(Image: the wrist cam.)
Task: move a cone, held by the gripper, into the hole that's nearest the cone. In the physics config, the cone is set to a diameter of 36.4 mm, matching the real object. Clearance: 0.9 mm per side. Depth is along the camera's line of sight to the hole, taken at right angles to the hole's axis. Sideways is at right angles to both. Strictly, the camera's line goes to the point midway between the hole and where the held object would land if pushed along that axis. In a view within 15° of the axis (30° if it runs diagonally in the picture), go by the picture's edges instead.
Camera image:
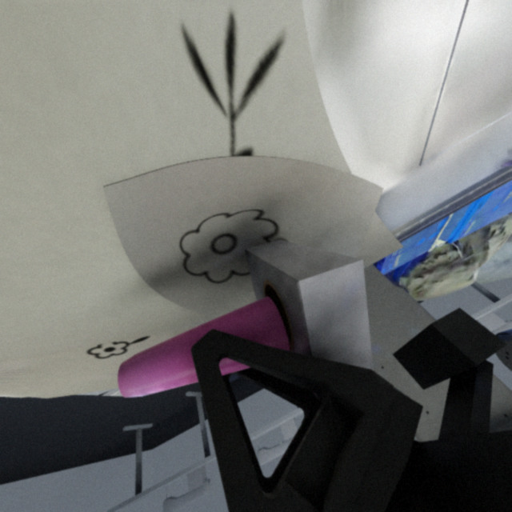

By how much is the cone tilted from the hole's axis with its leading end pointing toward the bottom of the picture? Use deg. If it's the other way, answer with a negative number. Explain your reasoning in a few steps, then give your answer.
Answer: Leading end at (276, 325)
50 mm back along its center line: (193, 354)
If it were straight, that would be at (193, 357)
The difference has a component of 2.1 px toward the top of the picture
At about 1.93 px/mm, that's 2.1 / 1.93 = 1.1 mm
Its back end leans asin(1.1 / 50) = 1° that way, so its leading end points toward the bottom of the picture
Answer: 1
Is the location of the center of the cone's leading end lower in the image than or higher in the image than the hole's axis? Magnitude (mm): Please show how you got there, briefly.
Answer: Leading end at (276, 325), hole at (276, 313)
Gap along the axis ≈ 2.9 mm
Pushed straight in, it lands at (280, 323)
Its miss has a component of 10.9 px toward the bottom of the picture
Scale that way ≈ 1.7 px/mm
Offset = 10.9 / 1.7 = 6.4 mm
Answer: 6.4 mm lower
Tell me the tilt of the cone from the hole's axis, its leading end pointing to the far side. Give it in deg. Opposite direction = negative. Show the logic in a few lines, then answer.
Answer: If it were straight, the cone would be seen about 77° from end-on
It's seen about 77° from end-on
Its back end leans 77 - 77 = 0°
Answer: 0
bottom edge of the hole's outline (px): (288, 345)
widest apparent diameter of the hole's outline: 65 px
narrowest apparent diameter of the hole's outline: 15 px
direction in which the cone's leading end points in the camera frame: [0.94, -0.25, 0.23]
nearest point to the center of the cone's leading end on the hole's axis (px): (272, 315)
